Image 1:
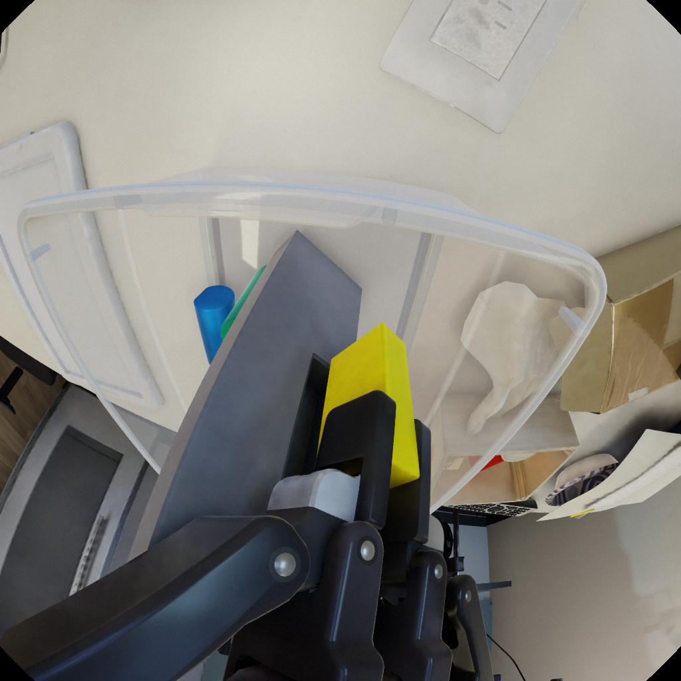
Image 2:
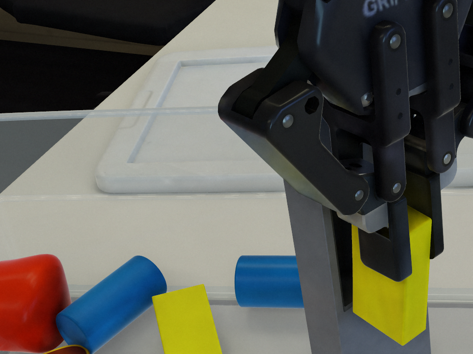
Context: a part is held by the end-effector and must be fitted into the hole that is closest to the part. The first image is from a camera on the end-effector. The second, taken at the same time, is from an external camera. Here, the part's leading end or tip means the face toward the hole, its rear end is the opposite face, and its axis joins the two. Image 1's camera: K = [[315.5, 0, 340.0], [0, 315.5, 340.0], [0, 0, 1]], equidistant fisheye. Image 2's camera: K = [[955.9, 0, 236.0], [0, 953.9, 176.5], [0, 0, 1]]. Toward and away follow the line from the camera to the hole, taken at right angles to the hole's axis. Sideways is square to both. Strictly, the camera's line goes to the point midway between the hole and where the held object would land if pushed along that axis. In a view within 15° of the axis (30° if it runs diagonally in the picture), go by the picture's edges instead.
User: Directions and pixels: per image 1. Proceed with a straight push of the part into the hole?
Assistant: Not yet. Tilt the part's rear end 3.5° toward the bottom of the picture and 3.6° nearer to the camera, pivoting on its leading end. Move the part 2.7 mm nearer to the camera. Then guide it straight in.
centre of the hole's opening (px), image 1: (316, 431)
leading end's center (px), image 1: (336, 423)
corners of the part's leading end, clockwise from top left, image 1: (330, 358), (353, 377), (344, 505), (310, 489)
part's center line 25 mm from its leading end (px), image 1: (390, 393)
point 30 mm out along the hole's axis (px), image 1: (379, 402)
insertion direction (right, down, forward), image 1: [-0.70, 0.47, 0.54]
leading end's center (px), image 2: (363, 251)
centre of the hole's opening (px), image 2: (353, 238)
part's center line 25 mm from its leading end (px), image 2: (409, 280)
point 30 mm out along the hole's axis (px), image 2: (406, 267)
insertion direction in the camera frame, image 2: [-0.63, -0.34, 0.70]
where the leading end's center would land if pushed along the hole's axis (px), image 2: (349, 244)
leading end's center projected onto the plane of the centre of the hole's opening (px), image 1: (321, 429)
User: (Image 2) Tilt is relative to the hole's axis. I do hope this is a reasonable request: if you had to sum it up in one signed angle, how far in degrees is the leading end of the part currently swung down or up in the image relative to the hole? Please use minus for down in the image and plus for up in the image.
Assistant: +3.3°
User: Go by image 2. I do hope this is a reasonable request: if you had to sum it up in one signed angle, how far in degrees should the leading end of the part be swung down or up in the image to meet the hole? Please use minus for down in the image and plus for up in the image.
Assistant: -3.3°
